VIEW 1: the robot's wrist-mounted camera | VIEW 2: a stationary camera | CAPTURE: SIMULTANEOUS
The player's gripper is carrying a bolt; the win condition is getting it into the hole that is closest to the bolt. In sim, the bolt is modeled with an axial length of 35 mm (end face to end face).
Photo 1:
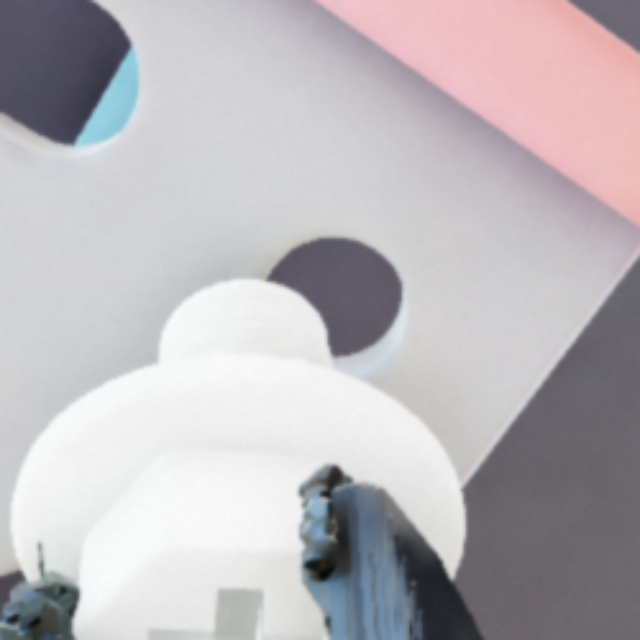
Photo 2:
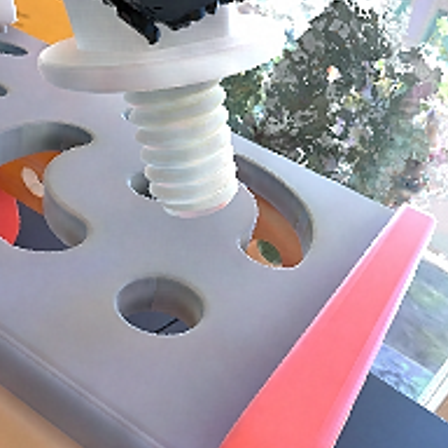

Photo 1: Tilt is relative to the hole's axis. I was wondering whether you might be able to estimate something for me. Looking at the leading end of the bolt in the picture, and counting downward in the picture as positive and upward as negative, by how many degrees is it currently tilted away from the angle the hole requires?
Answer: -22°
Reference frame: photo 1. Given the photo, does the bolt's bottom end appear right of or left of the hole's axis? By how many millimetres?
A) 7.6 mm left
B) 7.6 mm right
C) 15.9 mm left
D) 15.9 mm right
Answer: A
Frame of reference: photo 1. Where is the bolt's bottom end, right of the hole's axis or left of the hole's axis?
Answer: left
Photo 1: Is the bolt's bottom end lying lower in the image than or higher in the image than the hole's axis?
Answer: higher
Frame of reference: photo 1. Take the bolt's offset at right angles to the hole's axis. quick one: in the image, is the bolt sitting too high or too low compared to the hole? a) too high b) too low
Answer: a
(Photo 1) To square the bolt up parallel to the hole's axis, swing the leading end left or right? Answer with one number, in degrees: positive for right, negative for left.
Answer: 2
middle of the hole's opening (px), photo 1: (333, 312)
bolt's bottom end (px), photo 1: (248, 332)
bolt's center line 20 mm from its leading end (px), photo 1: (244, 489)
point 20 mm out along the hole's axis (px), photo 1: (332, 370)
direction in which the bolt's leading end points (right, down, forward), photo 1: [-0.03, -0.68, 0.74]
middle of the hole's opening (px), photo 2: (161, 302)
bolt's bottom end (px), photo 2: (199, 199)
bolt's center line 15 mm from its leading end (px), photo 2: (182, 113)
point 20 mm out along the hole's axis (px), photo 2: (182, 206)
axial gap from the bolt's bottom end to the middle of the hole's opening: 18.1 mm
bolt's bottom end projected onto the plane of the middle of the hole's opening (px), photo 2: (180, 281)
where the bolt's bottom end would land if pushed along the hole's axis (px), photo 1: (260, 284)
